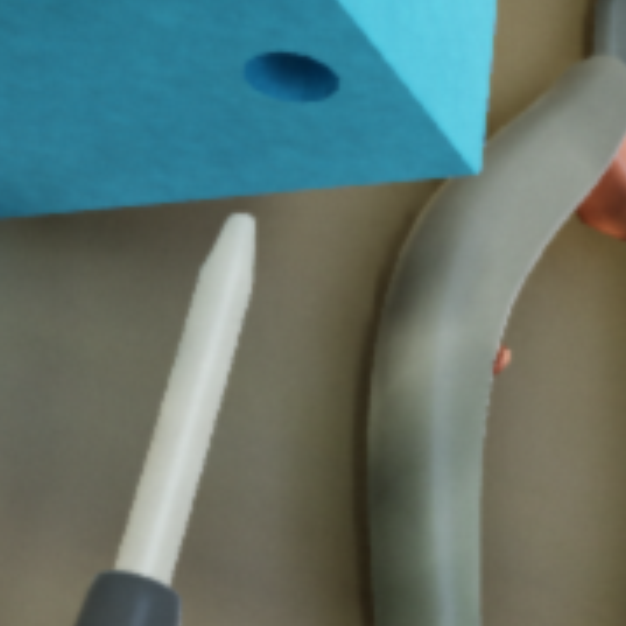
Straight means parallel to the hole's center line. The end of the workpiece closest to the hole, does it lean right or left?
It leans right.
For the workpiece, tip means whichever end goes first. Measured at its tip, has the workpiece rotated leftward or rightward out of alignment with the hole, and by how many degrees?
Rightward, 5°
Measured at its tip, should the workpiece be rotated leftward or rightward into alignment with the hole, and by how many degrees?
Leftward, 5°
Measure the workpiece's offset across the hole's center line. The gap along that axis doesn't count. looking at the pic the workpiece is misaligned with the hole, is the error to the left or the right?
to the left
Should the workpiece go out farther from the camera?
No
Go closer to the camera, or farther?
Closer.
